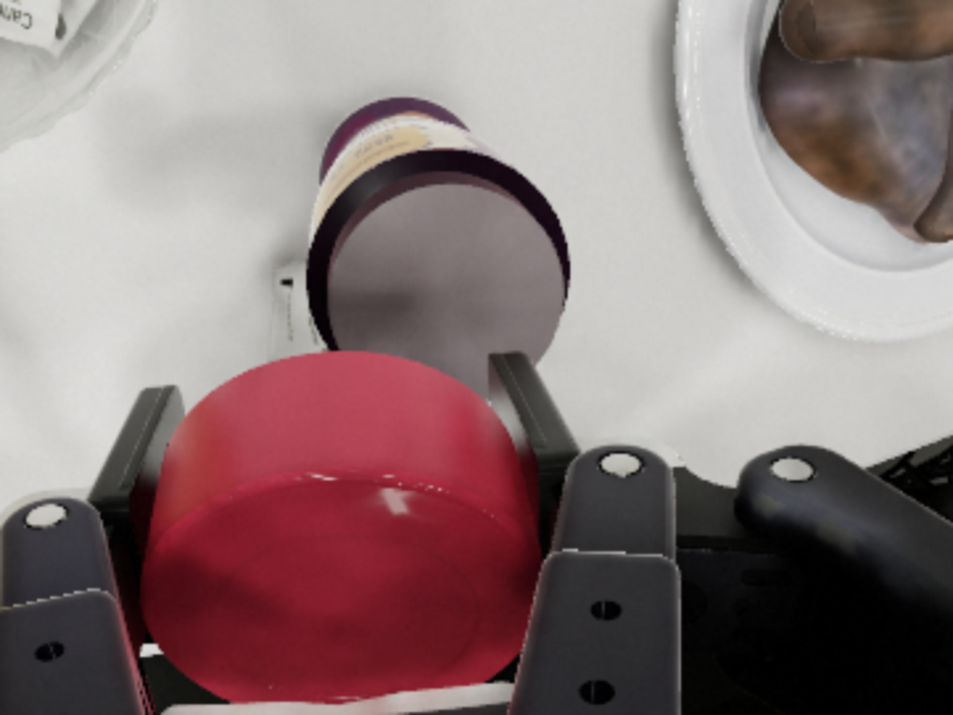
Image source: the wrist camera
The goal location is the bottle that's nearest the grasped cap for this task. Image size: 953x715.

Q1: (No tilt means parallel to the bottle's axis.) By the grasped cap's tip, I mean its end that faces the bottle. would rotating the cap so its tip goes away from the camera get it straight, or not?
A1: yes

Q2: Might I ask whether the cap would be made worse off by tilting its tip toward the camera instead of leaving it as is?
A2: Yes

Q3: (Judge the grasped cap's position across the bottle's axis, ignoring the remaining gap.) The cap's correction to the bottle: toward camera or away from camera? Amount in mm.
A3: Toward camera, 10 mm.

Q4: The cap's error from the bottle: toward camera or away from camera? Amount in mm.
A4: Away from camera, 10 mm.

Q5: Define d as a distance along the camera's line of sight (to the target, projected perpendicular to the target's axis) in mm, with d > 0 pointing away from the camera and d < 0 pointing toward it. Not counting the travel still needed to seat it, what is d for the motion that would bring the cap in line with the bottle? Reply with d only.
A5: -10

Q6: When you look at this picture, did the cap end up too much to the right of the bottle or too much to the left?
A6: left

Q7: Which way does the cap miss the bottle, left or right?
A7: left
